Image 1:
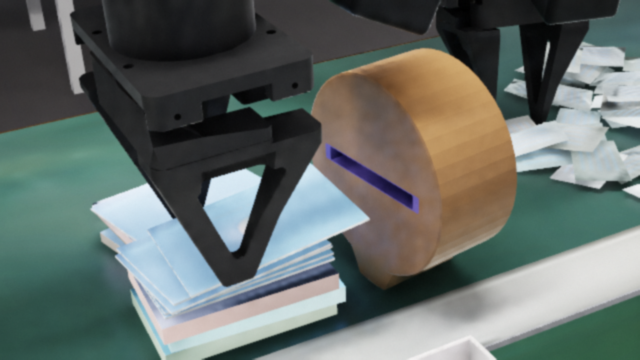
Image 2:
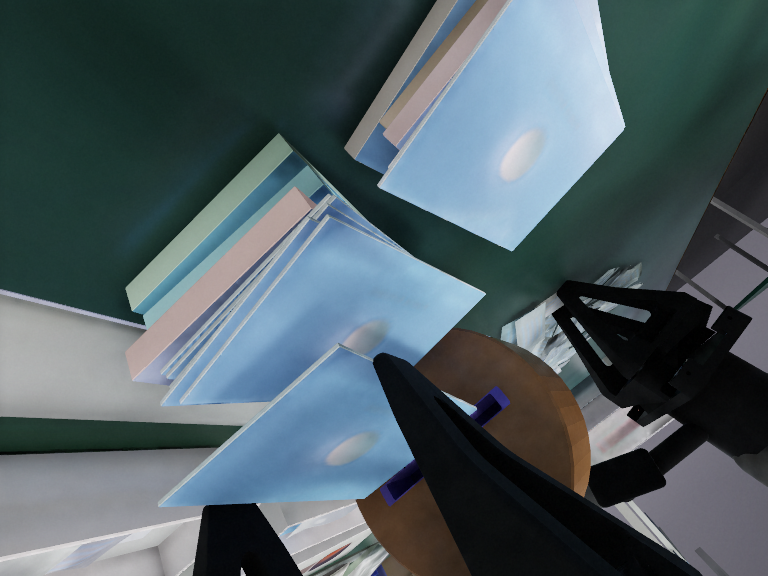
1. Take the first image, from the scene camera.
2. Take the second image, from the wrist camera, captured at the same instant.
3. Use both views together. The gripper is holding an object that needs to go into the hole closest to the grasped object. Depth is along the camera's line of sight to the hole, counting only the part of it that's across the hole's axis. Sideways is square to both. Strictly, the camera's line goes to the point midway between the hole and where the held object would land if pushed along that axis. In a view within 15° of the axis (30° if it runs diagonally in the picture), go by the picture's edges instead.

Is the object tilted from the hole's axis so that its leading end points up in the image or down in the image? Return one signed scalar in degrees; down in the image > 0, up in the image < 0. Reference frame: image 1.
-1.3

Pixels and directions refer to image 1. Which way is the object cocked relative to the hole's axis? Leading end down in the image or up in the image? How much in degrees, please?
1.3° up

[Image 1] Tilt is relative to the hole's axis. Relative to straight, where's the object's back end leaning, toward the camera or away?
It's leaning away from the camera.

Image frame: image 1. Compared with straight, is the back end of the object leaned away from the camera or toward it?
Away from the camera

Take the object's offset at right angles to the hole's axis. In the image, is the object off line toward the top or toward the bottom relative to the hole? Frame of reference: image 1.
Toward the bottom

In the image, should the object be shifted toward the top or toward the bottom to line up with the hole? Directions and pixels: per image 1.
Toward the top

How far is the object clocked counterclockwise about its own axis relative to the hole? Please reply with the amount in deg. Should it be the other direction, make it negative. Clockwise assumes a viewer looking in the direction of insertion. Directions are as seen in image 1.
-0.8
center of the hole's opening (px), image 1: (369, 176)
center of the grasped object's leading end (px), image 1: (338, 190)
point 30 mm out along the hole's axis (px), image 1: (318, 196)
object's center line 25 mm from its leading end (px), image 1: (291, 210)
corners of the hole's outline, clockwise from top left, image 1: (330, 146), (412, 195), (412, 209), (330, 159)
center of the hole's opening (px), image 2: (440, 448)
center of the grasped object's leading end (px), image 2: (418, 453)
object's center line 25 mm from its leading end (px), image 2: (385, 449)
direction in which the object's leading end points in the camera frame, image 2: [0.51, 0.38, 0.77]
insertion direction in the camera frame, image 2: [0.54, 0.20, 0.82]
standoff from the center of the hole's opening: 18 mm
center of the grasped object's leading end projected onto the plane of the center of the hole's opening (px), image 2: (439, 448)
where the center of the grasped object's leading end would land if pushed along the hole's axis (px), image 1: (370, 177)

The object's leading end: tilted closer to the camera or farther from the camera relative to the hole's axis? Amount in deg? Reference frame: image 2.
4.8° farther

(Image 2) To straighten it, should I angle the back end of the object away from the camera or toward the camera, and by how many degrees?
Away from the camera, 4.8 degrees
